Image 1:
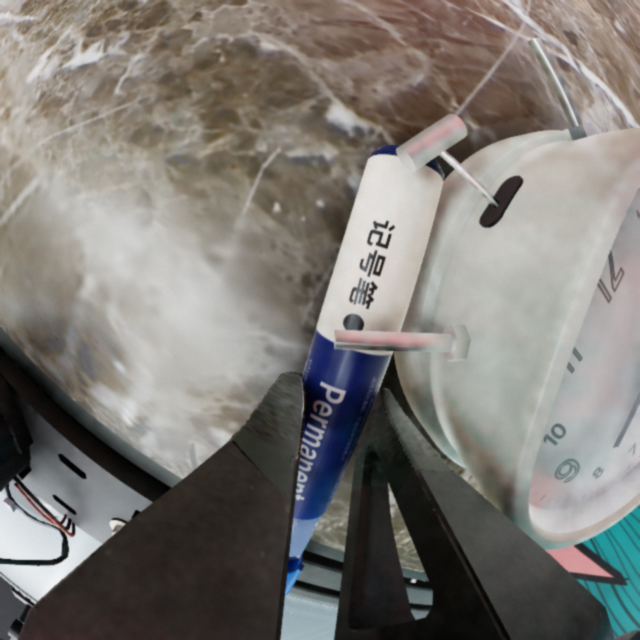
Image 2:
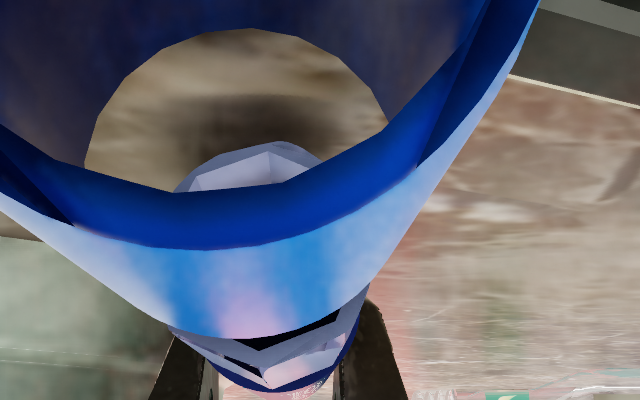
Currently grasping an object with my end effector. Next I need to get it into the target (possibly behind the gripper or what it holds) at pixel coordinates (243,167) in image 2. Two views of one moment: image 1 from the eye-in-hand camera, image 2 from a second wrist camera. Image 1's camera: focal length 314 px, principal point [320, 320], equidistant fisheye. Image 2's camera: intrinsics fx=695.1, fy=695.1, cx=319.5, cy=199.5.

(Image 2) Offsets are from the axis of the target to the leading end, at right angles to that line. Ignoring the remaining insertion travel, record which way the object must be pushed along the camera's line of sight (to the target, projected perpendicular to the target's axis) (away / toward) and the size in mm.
Away, 2 mm

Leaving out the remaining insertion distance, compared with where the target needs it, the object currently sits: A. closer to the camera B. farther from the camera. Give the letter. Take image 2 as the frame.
A

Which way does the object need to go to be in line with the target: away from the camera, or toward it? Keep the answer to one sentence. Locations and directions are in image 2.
It needs to go away from the camera.
